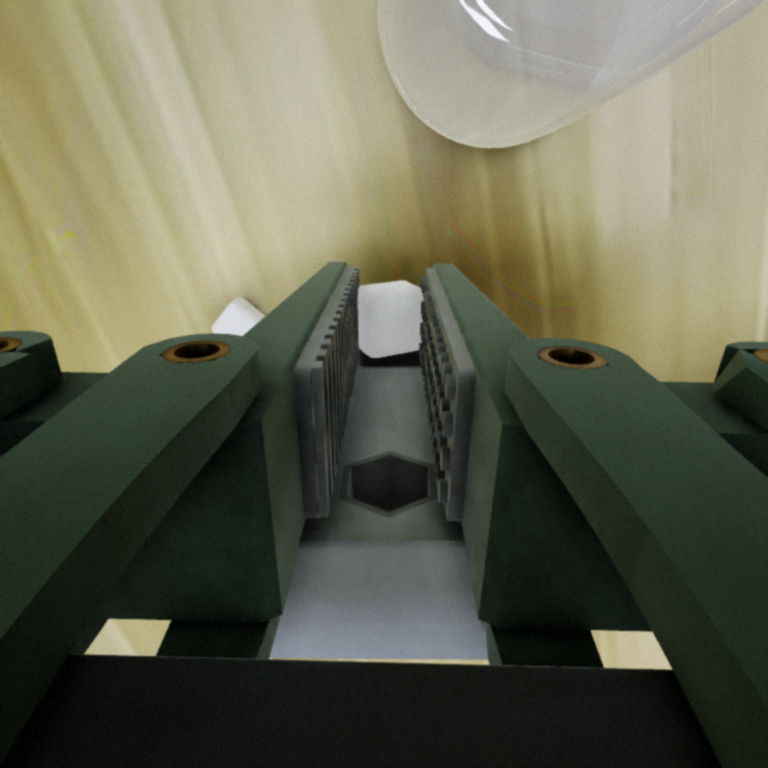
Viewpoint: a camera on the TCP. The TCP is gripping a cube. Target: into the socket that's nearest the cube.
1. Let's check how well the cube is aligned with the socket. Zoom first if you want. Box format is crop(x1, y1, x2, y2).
crop(330, 280, 470, 420)
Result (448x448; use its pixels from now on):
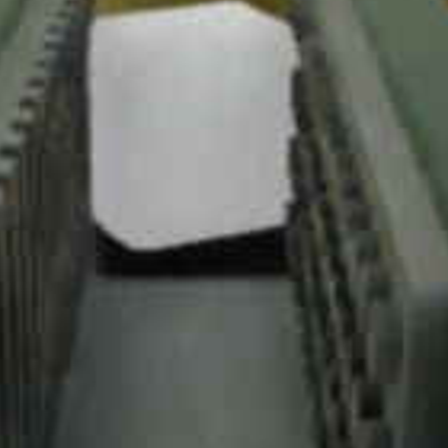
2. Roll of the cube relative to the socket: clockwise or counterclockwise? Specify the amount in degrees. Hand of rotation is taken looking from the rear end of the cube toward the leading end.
Counterclockwise, 24.1 degrees
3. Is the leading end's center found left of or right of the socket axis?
Left
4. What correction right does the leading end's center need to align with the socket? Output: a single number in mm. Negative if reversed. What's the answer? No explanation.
0.7
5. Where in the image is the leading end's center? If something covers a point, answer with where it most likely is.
(190, 221)
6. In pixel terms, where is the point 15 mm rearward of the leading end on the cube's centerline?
(183, 35)
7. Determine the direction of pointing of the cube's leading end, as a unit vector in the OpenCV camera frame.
[0.04, 0.91, 0.42]
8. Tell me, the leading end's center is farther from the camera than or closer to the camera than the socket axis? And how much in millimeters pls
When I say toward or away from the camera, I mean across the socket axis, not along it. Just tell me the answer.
Closer, 3.2 mm
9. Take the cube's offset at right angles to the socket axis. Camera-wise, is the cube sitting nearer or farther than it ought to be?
nearer
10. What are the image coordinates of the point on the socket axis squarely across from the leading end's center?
(198, 206)
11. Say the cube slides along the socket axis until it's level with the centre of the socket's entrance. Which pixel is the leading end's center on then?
(191, 256)
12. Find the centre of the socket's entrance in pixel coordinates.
(199, 241)
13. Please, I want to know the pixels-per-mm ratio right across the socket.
12.1
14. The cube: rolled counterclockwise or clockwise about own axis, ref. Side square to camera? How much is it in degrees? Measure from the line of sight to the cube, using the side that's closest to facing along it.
Counterclockwise, 22.6 degrees
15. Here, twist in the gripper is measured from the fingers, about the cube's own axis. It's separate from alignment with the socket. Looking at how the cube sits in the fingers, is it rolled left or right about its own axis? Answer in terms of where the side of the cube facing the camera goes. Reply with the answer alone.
Right
